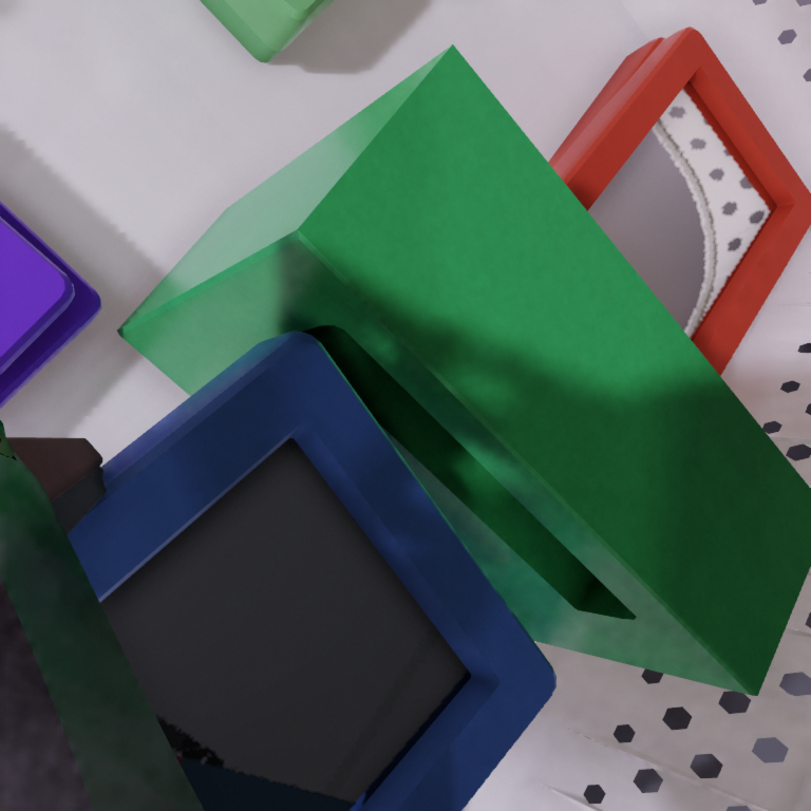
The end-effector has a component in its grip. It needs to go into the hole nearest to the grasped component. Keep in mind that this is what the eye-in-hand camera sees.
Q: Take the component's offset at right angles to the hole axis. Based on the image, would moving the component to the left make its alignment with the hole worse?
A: Yes
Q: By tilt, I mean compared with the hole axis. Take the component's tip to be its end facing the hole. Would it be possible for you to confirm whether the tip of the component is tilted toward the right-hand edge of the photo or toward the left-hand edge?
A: It is tilted toward the right-hand edge.
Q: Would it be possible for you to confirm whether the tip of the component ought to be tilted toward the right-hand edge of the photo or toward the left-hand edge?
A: It ought to be tilted toward the left-hand edge.
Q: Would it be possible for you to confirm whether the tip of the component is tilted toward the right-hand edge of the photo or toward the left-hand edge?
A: It is tilted toward the right-hand edge.
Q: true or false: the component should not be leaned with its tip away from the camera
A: true
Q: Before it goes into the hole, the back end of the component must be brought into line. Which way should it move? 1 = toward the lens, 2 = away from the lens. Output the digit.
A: 2
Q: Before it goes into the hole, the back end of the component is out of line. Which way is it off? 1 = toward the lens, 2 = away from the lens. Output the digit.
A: 1
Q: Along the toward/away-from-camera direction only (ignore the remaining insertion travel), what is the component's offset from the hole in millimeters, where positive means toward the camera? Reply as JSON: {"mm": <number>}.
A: {"mm": -1.2}
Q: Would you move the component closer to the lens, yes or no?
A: Yes
